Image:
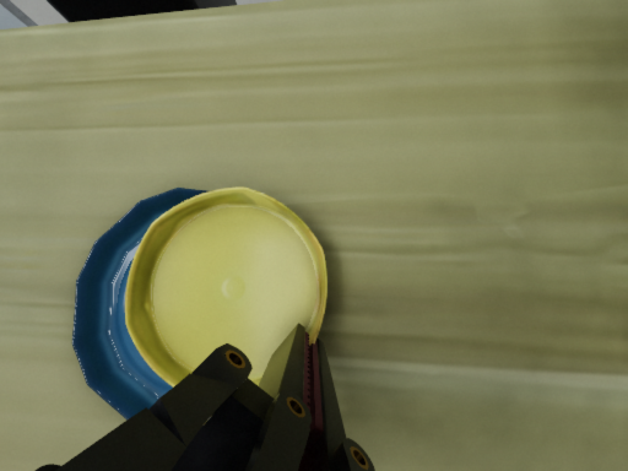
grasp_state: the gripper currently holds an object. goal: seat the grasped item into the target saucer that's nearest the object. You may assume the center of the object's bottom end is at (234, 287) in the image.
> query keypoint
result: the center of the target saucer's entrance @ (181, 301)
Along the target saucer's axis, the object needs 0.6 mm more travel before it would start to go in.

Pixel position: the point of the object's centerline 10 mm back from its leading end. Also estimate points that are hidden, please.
(227, 287)
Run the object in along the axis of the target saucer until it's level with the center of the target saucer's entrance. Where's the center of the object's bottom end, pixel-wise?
(234, 287)
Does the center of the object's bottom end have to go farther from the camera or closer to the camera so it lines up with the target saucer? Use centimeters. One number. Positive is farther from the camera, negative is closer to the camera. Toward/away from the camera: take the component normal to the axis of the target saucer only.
3.16
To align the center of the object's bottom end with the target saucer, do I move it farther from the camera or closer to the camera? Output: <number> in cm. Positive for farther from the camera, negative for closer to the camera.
3.16
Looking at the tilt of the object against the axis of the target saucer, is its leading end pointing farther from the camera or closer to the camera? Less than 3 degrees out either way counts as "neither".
neither
